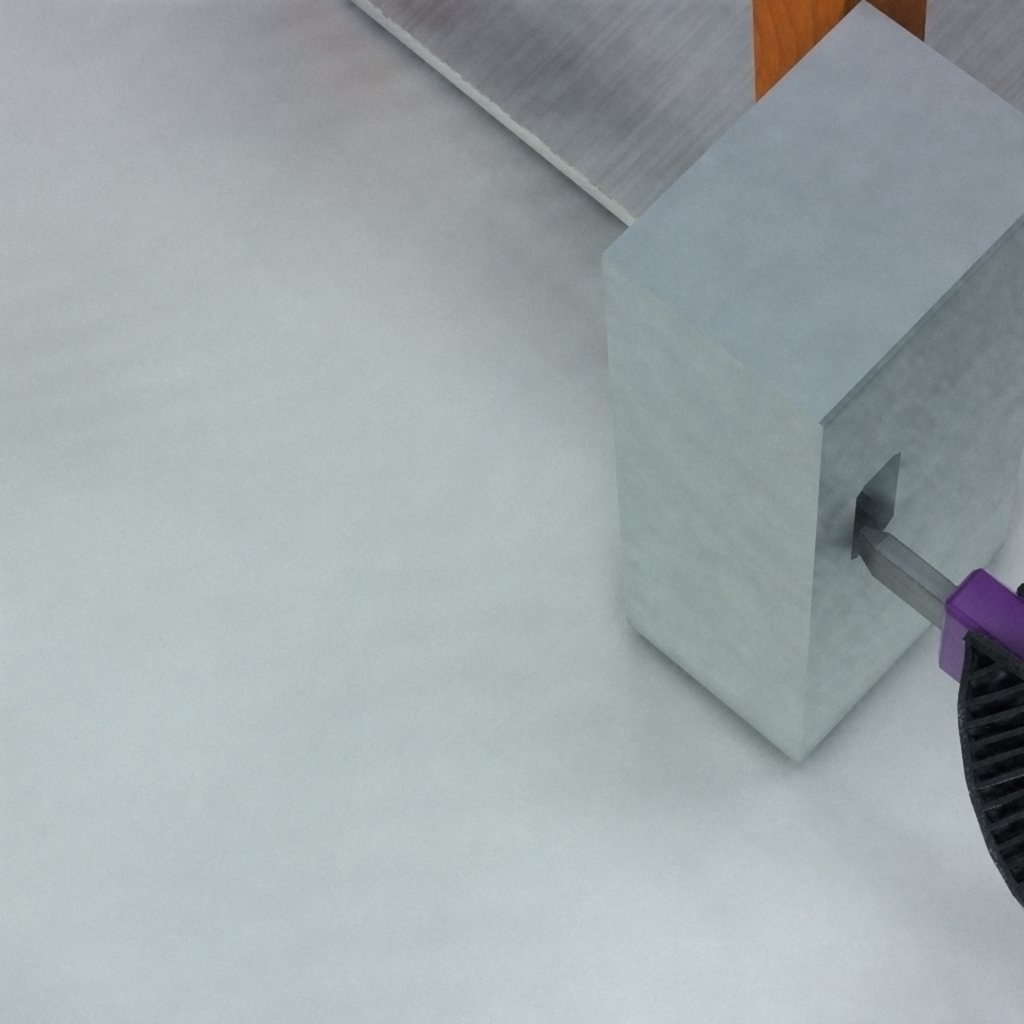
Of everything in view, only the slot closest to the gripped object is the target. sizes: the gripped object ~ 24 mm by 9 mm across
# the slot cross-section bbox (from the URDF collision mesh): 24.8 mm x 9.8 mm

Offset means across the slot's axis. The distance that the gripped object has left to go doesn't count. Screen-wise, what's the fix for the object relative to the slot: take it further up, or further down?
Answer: Take it further up on the screen.
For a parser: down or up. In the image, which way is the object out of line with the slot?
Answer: down
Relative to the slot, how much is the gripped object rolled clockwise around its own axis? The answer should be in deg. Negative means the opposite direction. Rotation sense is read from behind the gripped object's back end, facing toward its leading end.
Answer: -1
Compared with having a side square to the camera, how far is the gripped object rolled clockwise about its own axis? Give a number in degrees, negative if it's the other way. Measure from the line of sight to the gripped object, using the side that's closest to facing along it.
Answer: 19
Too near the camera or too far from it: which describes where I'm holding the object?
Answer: Too far from it.
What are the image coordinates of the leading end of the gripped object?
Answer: [860, 538]
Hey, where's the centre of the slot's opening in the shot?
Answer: [875, 507]
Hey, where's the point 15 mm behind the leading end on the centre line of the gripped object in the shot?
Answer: [939, 600]
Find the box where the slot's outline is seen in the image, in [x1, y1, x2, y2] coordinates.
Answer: [850, 447, 901, 564]
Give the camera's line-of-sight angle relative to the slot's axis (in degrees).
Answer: 76
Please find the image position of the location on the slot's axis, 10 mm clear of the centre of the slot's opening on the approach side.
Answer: [928, 548]
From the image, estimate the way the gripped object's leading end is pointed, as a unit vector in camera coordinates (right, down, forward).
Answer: [-0.73, -0.60, 0.33]
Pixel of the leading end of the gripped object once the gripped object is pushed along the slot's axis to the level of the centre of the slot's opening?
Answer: [856, 535]
